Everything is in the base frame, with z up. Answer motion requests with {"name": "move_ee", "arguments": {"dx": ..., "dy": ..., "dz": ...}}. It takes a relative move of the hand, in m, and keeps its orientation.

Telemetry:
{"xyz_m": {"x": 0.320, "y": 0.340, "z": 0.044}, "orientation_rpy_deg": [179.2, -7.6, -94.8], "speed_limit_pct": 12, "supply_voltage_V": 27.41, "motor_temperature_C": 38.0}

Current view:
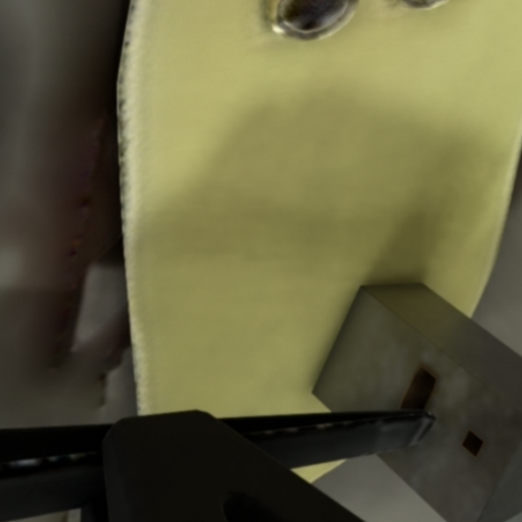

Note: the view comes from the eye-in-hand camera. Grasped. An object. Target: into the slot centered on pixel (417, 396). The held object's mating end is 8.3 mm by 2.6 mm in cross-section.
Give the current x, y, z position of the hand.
{"x": 0.320, "y": 0.340, "z": 0.044}
